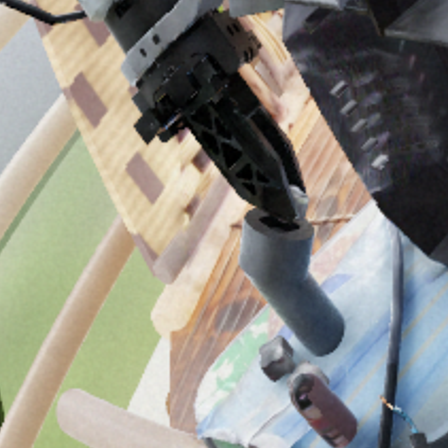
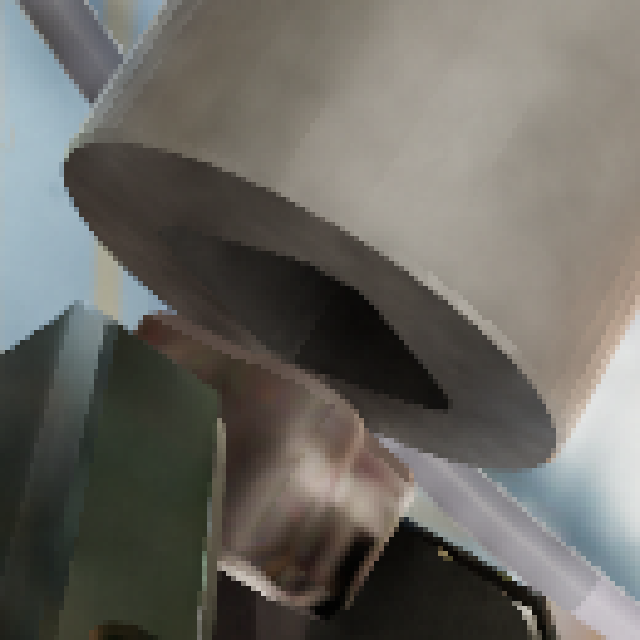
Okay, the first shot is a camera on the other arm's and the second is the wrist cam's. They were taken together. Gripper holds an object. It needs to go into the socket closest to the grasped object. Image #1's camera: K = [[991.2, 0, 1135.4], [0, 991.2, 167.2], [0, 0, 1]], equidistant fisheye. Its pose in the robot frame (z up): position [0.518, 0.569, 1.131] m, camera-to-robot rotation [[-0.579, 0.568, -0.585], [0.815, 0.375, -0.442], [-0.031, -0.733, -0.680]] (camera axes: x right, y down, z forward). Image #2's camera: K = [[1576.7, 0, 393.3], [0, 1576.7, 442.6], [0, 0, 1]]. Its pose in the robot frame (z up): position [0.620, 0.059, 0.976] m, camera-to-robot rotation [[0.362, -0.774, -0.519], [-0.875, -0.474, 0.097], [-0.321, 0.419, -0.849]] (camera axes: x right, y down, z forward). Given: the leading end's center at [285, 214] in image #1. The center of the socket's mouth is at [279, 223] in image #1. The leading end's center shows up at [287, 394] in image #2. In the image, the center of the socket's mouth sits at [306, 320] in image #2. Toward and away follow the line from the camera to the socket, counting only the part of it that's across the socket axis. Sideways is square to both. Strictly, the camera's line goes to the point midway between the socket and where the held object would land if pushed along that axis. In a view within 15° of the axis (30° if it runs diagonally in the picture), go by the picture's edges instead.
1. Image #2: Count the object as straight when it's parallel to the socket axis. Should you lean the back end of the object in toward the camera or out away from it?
toward
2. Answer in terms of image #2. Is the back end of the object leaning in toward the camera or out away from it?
away
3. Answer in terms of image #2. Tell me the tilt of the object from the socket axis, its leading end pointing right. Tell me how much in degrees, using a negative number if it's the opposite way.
1
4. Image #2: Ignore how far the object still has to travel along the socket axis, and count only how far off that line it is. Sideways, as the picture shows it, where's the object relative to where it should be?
Too far right
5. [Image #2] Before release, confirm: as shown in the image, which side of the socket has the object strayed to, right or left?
Right
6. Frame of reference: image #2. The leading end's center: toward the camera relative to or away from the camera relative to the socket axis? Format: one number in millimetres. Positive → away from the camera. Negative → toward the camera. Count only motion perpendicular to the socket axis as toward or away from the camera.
2.4
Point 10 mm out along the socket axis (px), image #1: [282, 204]
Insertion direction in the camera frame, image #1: [-0.38, 0.92, 0.08]
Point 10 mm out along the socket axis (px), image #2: [234, 440]
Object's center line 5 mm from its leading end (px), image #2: [250, 454]
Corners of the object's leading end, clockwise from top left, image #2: [130, 291], [337, 383], [436, 492], [248, 404]
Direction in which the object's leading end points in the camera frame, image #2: [0.51, -0.84, 0.19]
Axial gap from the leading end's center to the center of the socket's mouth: 4.7 mm
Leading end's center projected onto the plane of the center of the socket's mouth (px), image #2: [320, 340]
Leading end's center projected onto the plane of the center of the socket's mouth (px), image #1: [283, 222]
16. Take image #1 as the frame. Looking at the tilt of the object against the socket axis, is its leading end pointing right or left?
Left
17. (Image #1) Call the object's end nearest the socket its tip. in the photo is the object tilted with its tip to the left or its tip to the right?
left
